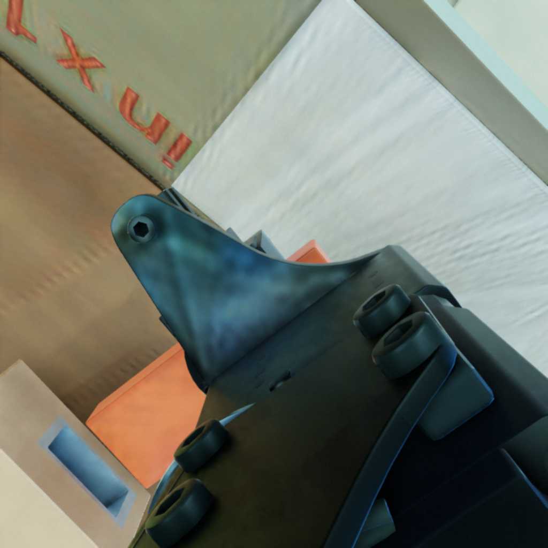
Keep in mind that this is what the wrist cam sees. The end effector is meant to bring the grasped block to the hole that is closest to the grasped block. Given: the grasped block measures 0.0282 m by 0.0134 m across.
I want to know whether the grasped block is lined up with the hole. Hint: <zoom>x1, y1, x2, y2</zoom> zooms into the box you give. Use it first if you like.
<zoom>0, 318, 230, 548</zoom>
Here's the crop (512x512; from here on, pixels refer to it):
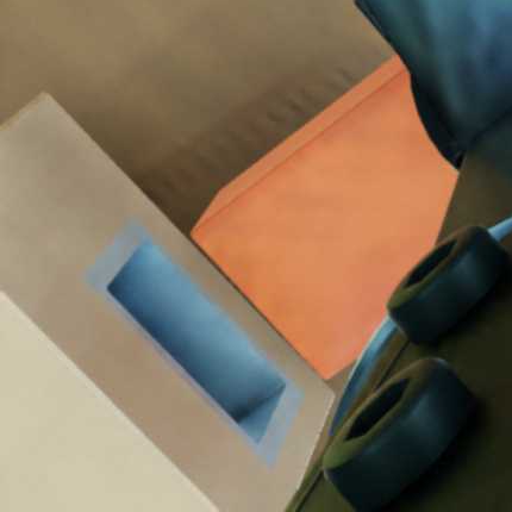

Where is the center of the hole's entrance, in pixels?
[200, 338]

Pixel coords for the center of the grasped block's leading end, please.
[270, 285]

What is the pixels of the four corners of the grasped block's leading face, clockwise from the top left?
[217, 191], [345, 331], [324, 383], [186, 235]

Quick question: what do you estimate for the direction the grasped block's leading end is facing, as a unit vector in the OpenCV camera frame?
[-0.78, 0.60, 0.17]

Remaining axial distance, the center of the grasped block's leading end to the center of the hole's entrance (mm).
10.6 mm

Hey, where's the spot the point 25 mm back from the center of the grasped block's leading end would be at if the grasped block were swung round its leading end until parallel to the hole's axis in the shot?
[402, 180]

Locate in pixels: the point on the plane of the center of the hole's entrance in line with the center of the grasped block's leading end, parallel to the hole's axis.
[215, 328]

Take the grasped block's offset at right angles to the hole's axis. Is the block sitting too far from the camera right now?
Yes

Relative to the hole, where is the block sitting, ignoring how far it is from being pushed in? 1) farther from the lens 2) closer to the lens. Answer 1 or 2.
1

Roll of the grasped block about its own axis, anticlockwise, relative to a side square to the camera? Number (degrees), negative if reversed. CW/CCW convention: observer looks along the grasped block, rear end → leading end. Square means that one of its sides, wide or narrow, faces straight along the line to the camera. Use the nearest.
+14

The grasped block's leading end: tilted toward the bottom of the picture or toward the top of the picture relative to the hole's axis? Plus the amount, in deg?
Up, 1°

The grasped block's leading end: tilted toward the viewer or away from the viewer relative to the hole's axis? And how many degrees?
Away, 1°

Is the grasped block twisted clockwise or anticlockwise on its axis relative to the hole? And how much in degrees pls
Anticlockwise, 1°

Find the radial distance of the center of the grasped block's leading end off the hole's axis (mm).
4.4 mm
